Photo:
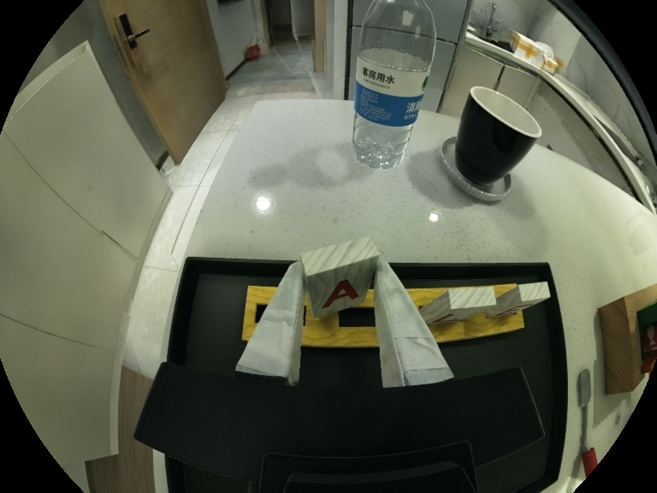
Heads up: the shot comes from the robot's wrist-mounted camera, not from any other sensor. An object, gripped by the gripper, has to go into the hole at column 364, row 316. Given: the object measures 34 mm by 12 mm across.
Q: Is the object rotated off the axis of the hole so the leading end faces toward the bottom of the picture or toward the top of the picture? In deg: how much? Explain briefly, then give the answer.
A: Leading end at [336, 302]
50 mm back along its center line: [339, 261]
If it were straight, that would be at [339, 275]
The difference has a component of 14.7 px toward the top of the picture
At about 2.07 px/mm, that's 14.7 / 2.07 = 7.1 mm
Its top leans asin(7.1 / 50) = 8° that way, so its leading end points toward the bottom of the picture
So: Down, 8°
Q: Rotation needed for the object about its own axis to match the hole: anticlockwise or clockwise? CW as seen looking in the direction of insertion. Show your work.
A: Across its leading end, its midline runs from [310, 310] to [361, 294]
Matched to the hole, that would run from [309, 302] to [362, 302]
So it's rolled about 20° anticlockwise
So: Clockwise
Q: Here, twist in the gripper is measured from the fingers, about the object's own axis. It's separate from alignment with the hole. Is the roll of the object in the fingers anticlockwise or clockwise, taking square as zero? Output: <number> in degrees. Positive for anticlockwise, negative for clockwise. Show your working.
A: Across its leading end, its midline runs from [310, 310] to [361, 294]
Square in the fingers, that would run from [309, 301] to [362, 303]
So it's rolled about 20° anticlockwise
So: 20
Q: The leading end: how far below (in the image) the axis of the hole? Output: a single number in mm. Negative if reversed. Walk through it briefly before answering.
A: Leading end at [336, 302], hole at [364, 316]
Gap along the axis ≈ 12.4 mm
Pushed straight in, it lands at [335, 307]
Its miss has a component of 10.3 px toward the top of the picture
Scale that way ≈ 1.42 px/mm
Offset = 10.3 / 1.42 = 7.3 mm
So: -7.3
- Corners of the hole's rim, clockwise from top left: [338, 306], [389, 306], [390, 326], [338, 327]
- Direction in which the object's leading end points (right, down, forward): [0.00, 0.58, 0.81]
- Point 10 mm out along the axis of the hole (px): [366, 314]
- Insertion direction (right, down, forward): [0.00, 0.46, 0.89]
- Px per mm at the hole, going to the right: 1.4
